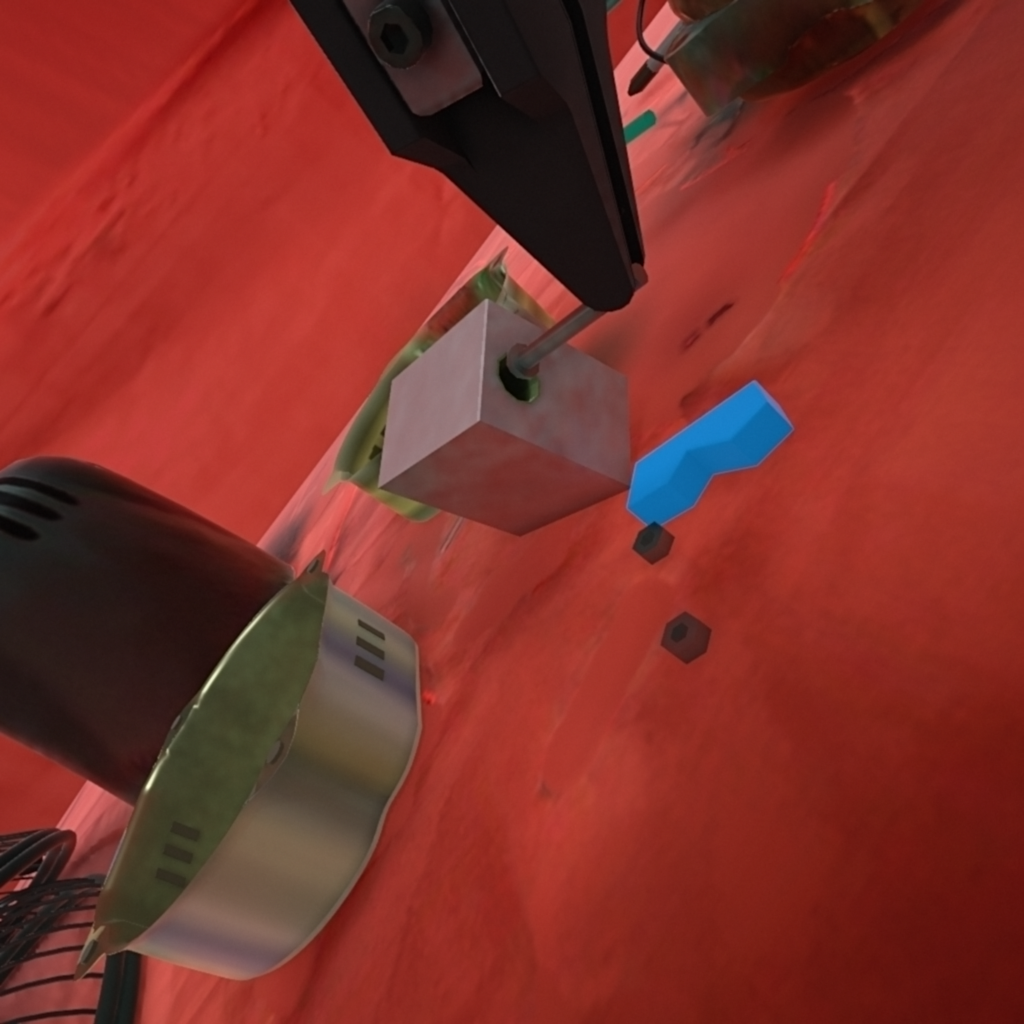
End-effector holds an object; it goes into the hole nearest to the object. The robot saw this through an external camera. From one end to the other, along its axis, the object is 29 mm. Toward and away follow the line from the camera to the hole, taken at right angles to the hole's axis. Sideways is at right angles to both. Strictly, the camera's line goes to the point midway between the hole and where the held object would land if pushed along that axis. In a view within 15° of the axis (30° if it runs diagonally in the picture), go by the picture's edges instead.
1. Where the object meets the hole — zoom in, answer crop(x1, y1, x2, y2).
crop(440, 260, 630, 450)
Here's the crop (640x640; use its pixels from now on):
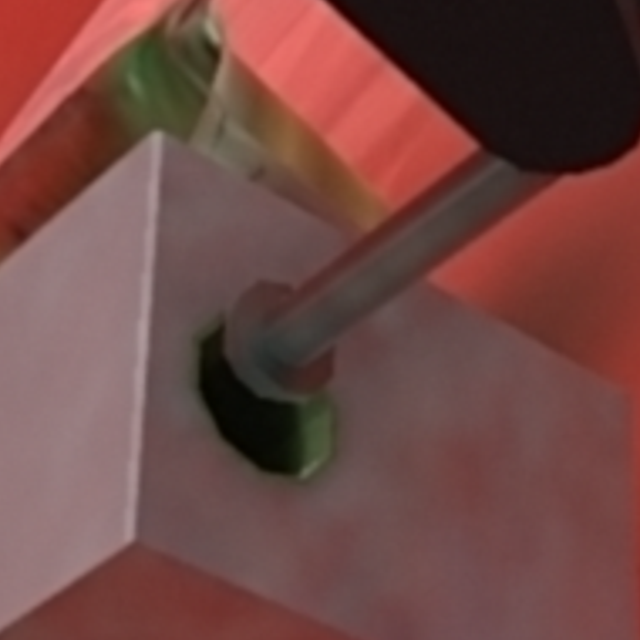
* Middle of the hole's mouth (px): [265, 398]
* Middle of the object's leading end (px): [257, 358]

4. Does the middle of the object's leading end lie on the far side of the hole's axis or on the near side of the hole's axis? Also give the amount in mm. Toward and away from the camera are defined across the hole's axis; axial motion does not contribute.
Near side, 1.5 mm

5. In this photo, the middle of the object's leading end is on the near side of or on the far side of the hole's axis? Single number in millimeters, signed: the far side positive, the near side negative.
-1.5
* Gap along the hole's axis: 2.4 mm
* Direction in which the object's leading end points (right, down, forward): [-0.60, 0.30, 0.75]

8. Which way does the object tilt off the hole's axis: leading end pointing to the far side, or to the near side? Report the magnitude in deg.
Far side, 1°
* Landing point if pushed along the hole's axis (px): [229, 379]
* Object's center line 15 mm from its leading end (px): [454, 211]
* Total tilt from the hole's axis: 2°
